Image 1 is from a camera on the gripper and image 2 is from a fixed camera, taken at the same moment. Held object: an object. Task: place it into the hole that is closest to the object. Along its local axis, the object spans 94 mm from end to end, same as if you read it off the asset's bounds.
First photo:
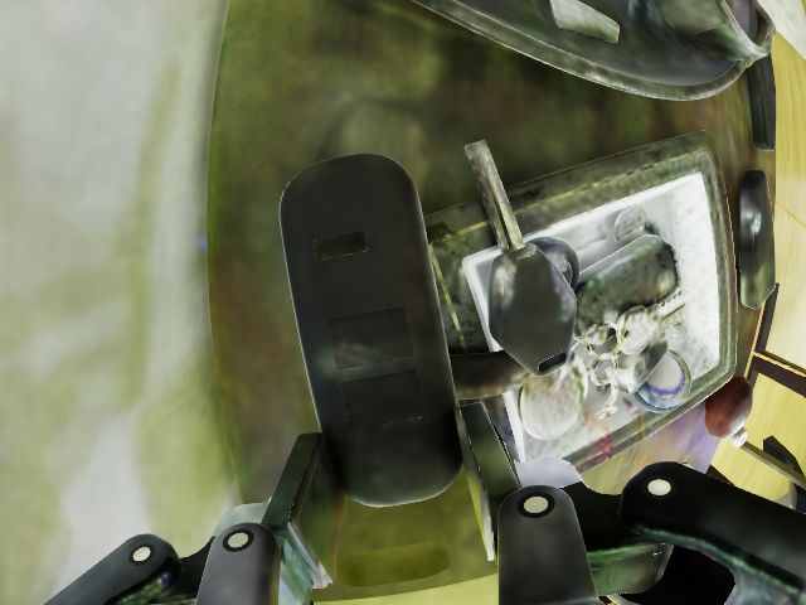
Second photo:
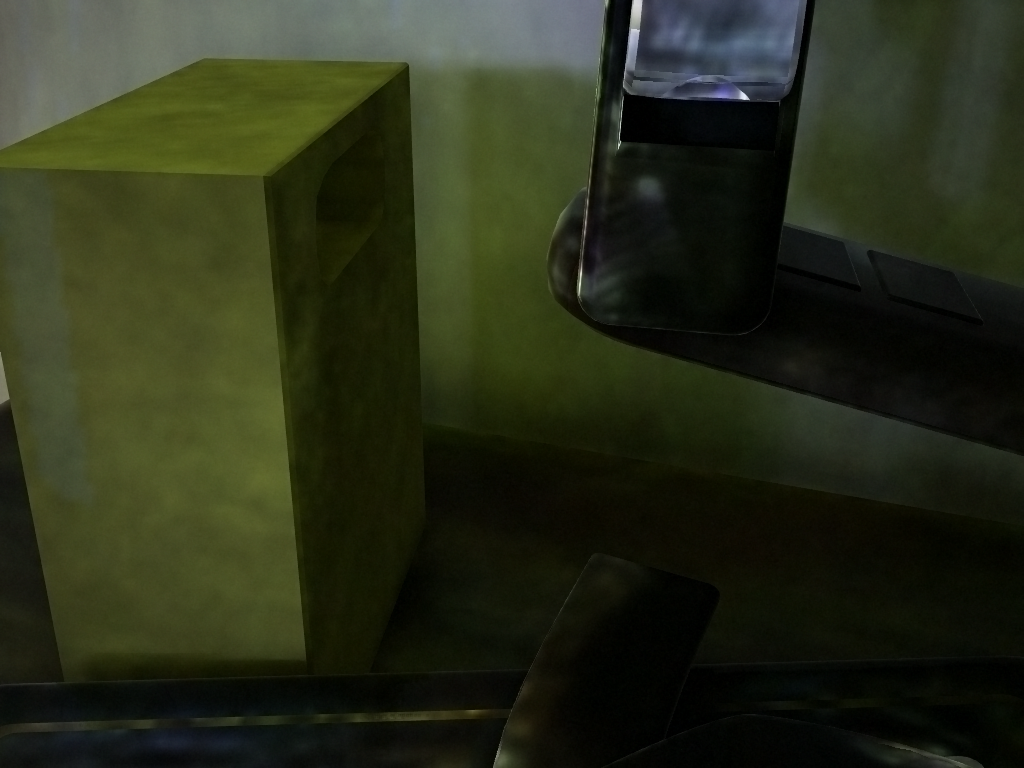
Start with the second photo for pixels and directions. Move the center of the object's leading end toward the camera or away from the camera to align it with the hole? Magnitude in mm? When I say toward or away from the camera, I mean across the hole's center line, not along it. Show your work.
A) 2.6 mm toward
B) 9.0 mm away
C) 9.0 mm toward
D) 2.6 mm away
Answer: The second photo: leading end at (553, 234), hole at (353, 200)
The first photo: leading end at (406, 499), hole at (392, 564)
Let g be the gap along the axis, d the offset away from the second photo's camera, and s the offset downward in the second photo
s ≈ 3.6 mm
In the second photo it looks 25.8 mm out along the axis: 0.97 g + 0.25 d = 25.8
In the first photo it looks 9.6 mm across the axis (right is positive): -0.88 d + 0.47 s = 9.6
Solving: g = 28.9 mm, d = -9.0 mm
So: B
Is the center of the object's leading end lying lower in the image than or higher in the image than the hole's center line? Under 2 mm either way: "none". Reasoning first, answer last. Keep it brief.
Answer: Leading end at (553, 234), hole at (353, 200)
Gap along the axis ≈ 29.1 mm
Pushed straight in, it lands at (336, 226)
Its miss has a component of 26.9 px down in the image
Scale that way ≈ 7.38 px/mm
Offset = 26.9 / 7.38 = 3.6 mm
So: Lower
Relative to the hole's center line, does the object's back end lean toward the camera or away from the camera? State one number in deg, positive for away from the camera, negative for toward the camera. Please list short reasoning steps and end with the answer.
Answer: If it were straight, the object would be seen about 85° from end-on
It's seen about 89° from end-on
Its back end leans 89 - 85 = 4° away from the camera, so its leading end points toward the camera
So: 4
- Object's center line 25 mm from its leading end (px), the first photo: (388, 418)
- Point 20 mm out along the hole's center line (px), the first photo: (379, 527)
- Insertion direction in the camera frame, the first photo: [0.18, 0.95, 0.25]
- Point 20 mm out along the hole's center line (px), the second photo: (494, 205)
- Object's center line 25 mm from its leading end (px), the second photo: (738, 286)
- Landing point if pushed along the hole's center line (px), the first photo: (421, 557)
